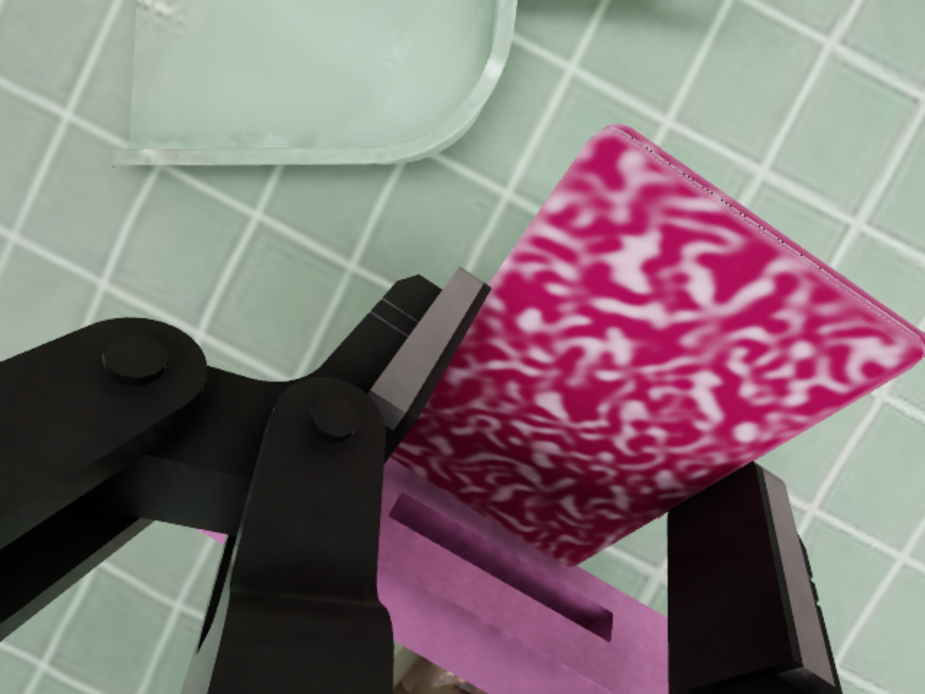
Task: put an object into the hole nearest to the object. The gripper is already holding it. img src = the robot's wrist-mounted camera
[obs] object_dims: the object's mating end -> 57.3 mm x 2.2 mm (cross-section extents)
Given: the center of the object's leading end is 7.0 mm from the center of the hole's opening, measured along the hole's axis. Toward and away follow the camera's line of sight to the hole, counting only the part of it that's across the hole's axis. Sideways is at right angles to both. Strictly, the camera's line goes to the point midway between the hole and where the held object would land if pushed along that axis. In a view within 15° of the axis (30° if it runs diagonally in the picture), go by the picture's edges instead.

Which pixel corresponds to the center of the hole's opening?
(504, 566)
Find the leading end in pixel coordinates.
(474, 507)
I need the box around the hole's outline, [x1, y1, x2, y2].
[388, 491, 613, 643]
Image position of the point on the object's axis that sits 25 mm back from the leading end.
(529, 458)
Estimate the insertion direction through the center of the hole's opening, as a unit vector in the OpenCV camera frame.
[-0.41, 0.67, 0.61]
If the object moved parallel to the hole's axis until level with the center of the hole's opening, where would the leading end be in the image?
(463, 520)
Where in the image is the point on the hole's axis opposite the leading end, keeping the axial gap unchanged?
(517, 554)
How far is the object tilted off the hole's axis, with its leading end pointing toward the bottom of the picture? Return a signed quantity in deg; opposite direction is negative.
-4
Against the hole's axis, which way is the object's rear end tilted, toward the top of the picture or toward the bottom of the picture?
down
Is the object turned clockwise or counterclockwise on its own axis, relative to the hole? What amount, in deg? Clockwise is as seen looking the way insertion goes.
0°
